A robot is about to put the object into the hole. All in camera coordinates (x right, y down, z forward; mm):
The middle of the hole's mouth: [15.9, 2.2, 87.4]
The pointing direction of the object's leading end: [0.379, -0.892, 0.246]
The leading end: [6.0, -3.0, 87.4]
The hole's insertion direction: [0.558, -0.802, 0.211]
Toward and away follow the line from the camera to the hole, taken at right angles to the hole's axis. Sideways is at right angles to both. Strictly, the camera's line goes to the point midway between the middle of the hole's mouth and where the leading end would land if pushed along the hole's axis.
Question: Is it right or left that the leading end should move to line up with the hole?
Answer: Right
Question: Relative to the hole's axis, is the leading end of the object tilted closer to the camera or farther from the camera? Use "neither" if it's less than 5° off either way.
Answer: neither
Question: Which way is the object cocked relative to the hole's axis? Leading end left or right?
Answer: Left
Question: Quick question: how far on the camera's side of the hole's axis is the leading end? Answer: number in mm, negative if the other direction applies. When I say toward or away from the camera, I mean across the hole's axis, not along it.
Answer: 0.9
